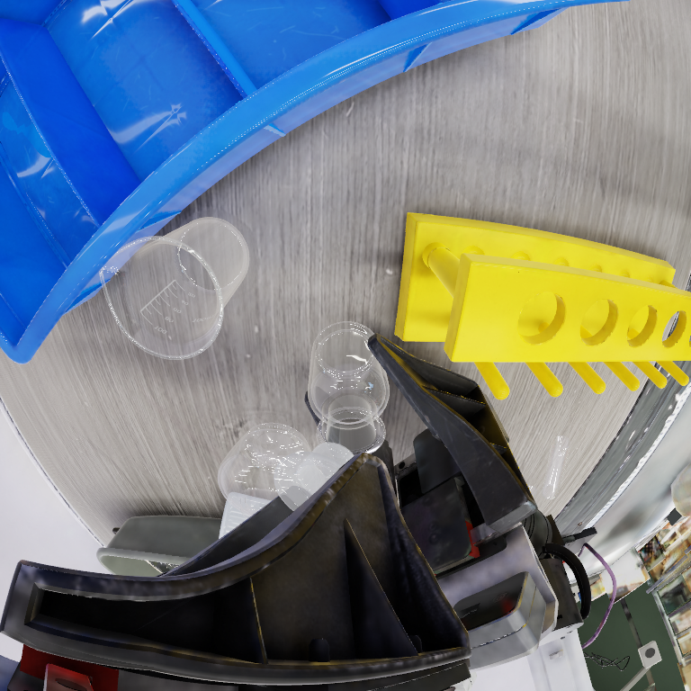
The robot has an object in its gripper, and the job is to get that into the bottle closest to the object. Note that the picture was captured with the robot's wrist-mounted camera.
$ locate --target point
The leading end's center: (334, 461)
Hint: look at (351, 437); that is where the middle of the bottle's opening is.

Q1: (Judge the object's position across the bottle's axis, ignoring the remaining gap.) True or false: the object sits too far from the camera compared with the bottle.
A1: True
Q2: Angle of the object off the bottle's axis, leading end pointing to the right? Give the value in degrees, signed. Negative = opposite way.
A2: 19.5
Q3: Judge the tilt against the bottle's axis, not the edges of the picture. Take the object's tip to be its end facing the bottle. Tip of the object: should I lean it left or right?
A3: Left.
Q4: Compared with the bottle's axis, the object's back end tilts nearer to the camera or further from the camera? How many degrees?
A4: Nearer, 11.4 degrees
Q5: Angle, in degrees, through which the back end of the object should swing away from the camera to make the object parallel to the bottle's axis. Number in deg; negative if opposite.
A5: 11.4
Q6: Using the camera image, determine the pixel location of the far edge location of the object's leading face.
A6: (334, 478)
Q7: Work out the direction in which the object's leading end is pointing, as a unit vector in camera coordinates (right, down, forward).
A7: [0.31, -0.32, 0.89]
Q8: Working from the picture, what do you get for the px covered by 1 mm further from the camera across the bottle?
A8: 1.4
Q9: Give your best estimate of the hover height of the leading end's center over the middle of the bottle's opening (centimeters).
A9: 1.35 cm
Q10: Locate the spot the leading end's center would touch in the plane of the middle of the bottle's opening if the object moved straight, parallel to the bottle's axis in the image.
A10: (334, 440)
